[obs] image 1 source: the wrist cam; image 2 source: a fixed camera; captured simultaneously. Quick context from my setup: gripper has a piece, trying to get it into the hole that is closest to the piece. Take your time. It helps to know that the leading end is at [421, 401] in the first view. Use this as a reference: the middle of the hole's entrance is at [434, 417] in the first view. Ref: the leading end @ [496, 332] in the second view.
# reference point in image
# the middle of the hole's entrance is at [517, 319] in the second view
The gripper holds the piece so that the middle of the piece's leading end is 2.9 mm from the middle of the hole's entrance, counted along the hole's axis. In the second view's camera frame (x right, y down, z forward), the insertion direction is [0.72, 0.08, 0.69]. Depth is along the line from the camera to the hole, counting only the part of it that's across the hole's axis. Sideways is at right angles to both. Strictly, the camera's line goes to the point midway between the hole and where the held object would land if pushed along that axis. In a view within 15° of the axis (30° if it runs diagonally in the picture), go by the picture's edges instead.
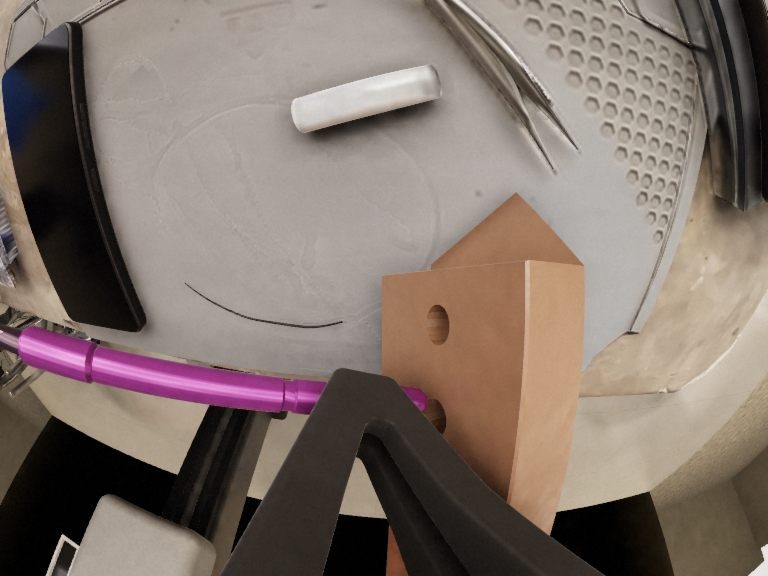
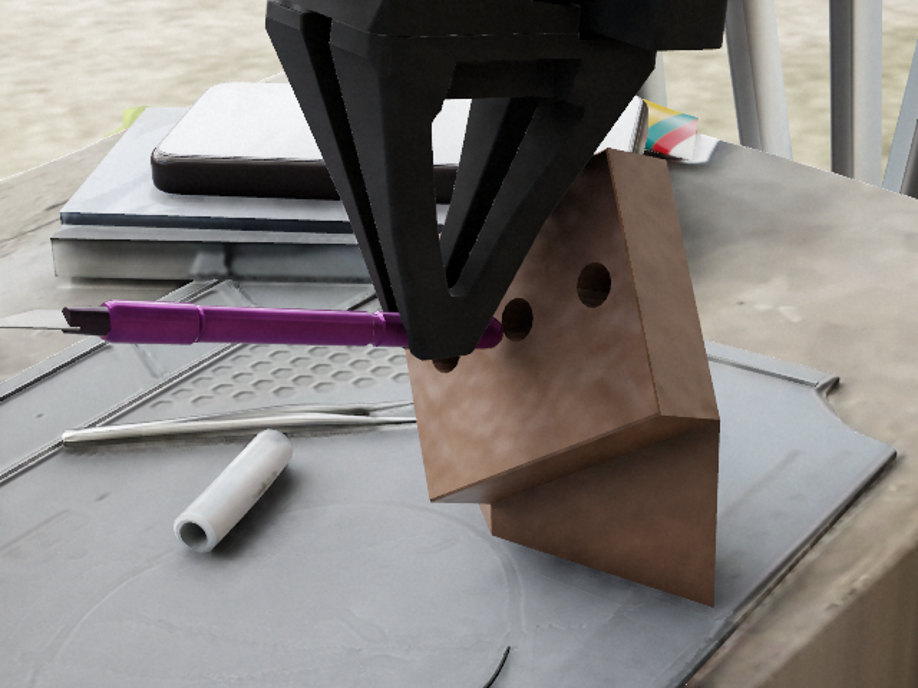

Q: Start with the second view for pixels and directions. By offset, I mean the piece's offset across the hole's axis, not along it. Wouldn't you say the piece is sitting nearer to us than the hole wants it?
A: No

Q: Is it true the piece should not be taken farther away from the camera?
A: Yes

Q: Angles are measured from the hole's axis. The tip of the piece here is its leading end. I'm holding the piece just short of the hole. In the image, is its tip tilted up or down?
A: Up

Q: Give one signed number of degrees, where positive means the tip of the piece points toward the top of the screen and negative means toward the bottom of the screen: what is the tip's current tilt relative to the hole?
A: 4

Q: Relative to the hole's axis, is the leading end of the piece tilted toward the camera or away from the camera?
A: Toward

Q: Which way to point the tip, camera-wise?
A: Away from the camera.
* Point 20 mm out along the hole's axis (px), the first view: [359, 431]
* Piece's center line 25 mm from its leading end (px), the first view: [323, 398]
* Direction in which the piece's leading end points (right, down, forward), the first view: [0.89, 0.17, 0.42]
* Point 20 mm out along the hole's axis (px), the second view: [452, 311]
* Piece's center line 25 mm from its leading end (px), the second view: [401, 329]
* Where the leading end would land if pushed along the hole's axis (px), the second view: [505, 333]
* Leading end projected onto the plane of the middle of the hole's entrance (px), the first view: [431, 399]

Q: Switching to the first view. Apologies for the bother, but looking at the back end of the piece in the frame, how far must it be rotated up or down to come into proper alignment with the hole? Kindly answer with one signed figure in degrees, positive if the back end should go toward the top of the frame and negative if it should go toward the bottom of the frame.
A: -9°

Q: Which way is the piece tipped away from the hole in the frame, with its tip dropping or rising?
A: dropping
